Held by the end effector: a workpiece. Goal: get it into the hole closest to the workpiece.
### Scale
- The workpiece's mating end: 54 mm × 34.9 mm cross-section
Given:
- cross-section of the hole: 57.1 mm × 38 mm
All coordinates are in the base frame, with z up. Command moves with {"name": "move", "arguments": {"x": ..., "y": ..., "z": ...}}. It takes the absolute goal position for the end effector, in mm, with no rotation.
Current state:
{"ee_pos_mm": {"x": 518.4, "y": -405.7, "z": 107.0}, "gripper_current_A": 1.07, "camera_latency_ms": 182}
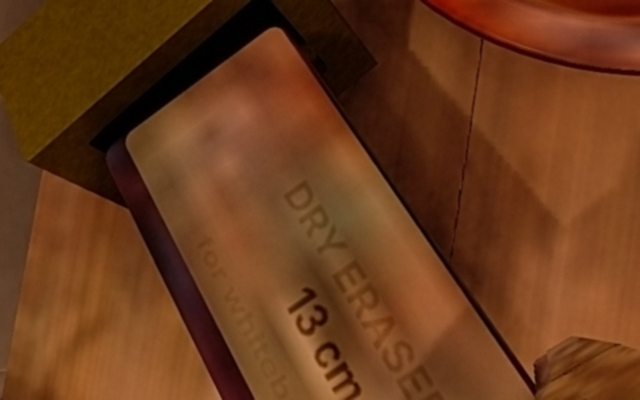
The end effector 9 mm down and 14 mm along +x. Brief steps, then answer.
Now at {"x": 518.4, "y": -405.7, "z": 107.0}
Move by {"x": 14.0, "y": 0.0, "z": -9.0}
x: 518.4 + 14.0 = 532.4
y: -405.7 + 0.0 = -405.7
z: 107.0 - 9.0 = 98.0
=> {"name": "move", "arguments": {"x": 532.4, "y": -405.7, "z": 98.0}}
